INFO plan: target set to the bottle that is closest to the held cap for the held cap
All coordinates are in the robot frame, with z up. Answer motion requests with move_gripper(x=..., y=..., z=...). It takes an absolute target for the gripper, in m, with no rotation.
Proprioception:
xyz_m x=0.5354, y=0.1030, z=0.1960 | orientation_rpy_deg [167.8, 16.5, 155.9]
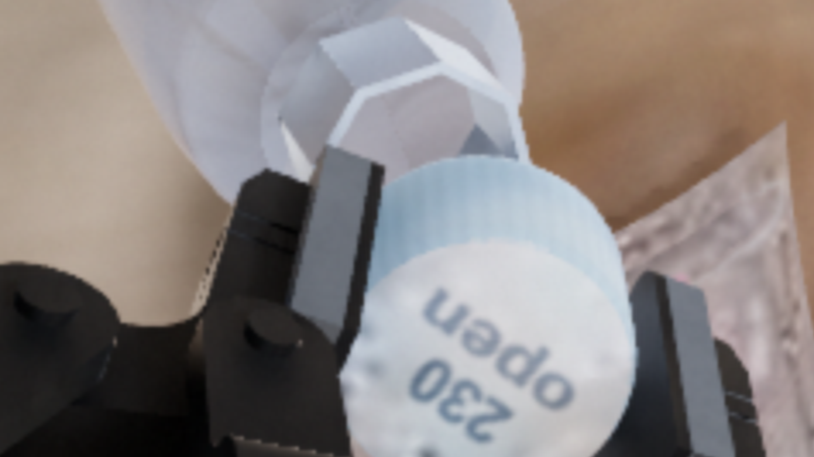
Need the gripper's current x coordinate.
0.5354

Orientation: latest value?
[167.8, 16.5, 155.9]

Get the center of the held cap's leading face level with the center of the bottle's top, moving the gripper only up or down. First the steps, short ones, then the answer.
Now at x=0.5354, y=0.1030, z=0.1960
Move by x=0.0000, y=0.0000, z=-0.0206
x: 0.5354 + 0.0000 = 0.5354
y: 0.1030 + 0.0000 = 0.1030
z: 0.1960 - 0.0206 = 0.1754
Final answer: move_gripper(x=0.5354, y=0.1030, z=0.1754)
